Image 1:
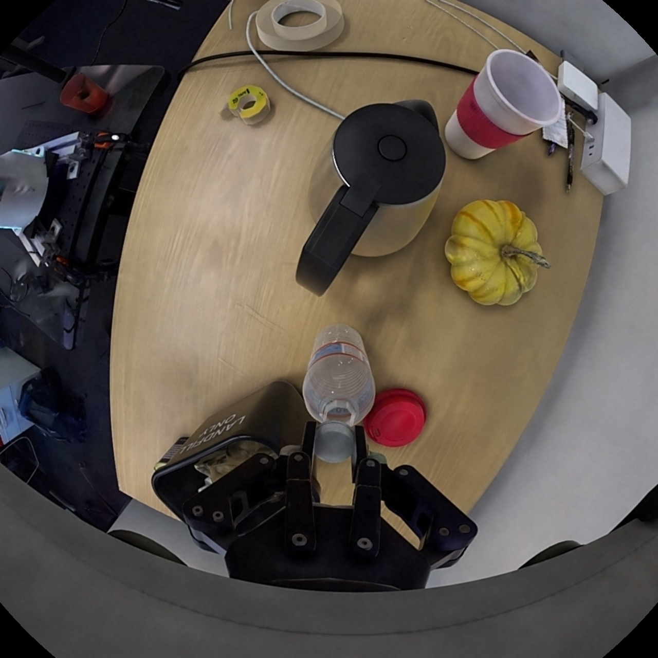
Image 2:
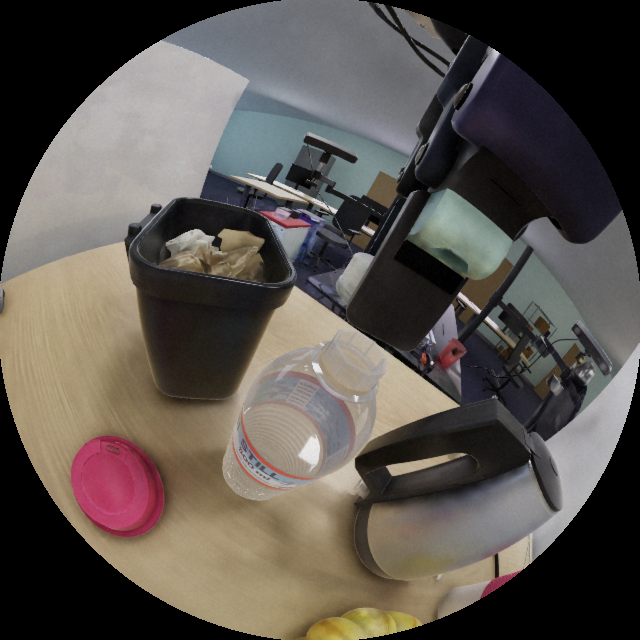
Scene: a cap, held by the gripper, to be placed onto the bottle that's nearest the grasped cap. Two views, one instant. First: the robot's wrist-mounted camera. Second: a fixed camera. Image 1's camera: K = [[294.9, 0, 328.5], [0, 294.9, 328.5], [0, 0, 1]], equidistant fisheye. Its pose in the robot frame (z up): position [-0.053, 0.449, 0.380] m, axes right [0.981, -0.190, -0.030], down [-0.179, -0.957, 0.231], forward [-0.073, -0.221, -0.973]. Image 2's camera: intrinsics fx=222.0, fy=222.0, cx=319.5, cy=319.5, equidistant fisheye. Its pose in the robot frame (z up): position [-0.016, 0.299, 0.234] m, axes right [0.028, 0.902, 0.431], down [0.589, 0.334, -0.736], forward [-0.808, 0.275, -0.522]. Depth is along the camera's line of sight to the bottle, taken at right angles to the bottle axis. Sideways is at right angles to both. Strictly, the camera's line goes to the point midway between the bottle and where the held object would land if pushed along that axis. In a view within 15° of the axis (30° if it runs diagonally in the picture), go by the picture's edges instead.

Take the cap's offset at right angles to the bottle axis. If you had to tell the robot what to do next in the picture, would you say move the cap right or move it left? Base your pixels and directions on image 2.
I'd say move it right.

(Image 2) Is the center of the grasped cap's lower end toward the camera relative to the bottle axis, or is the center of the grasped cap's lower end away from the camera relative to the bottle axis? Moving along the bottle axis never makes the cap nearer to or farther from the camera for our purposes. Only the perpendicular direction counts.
away
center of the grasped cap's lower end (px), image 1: (333, 437)
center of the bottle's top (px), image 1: (339, 418)
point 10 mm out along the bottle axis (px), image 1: (339, 426)
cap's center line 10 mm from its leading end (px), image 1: (333, 445)
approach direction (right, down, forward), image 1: [0.03, -0.23, 0.97]
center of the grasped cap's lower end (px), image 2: (373, 304)
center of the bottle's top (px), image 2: (362, 350)
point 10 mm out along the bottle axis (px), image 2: (377, 330)
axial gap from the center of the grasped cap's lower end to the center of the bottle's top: 16.4 mm
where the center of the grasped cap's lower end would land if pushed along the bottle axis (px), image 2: (349, 338)
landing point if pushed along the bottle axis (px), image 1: (334, 425)
